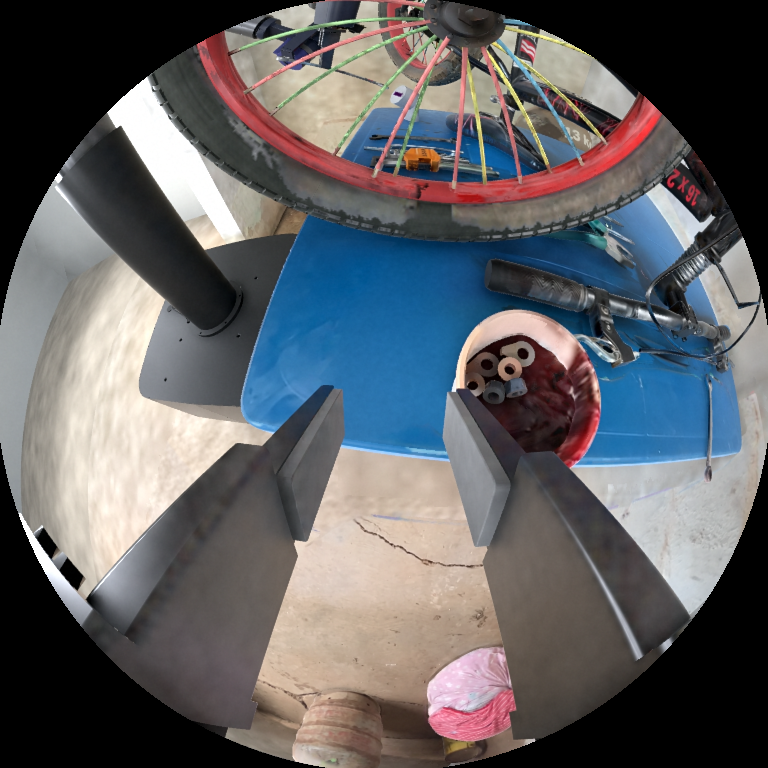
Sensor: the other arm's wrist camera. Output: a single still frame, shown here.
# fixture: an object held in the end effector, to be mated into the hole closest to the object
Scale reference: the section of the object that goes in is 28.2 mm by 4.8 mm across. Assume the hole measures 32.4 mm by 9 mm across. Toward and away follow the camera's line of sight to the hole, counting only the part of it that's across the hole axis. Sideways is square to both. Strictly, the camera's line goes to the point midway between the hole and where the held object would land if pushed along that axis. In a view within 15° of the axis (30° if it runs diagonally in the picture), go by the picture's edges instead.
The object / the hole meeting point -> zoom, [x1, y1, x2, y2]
[360, 50, 460, 150]
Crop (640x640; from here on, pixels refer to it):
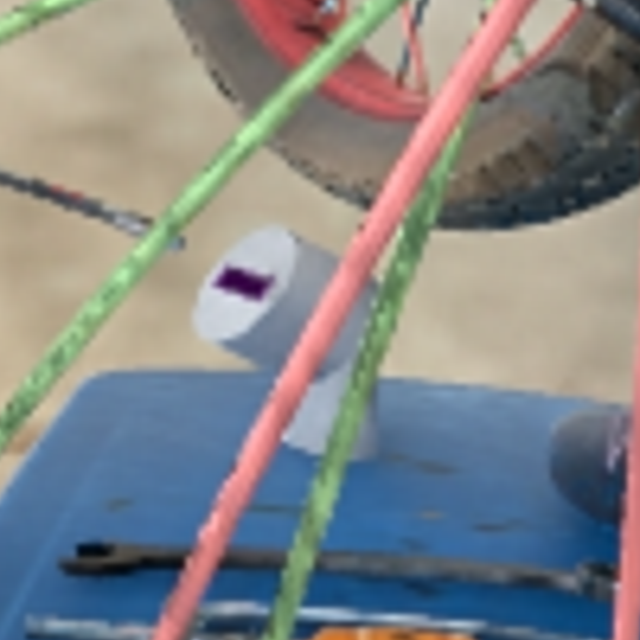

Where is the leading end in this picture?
(176, 240)

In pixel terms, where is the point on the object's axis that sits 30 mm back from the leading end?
(97, 209)

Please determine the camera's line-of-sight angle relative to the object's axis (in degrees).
65°

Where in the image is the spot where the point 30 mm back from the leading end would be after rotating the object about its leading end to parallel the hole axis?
(99, 205)

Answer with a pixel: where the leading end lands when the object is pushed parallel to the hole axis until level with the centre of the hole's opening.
(248, 275)

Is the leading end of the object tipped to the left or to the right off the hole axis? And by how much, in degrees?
Right, 3°

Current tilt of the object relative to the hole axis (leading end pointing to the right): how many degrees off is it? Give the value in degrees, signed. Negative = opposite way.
3

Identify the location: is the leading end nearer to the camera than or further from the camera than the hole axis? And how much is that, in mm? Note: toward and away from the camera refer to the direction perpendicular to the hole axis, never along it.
Hard to tell from this view: probably between 9.0 mm nearer and 12.0 mm further. I'd look again from closer, or from another side.

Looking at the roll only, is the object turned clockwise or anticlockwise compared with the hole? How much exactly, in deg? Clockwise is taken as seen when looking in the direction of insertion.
Hard to tell from this view: probably between 18° clockwise and 22° anticlockwise. I'd look again from closer, or from another side.

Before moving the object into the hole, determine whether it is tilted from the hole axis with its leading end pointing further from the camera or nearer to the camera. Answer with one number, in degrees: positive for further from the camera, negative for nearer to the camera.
1
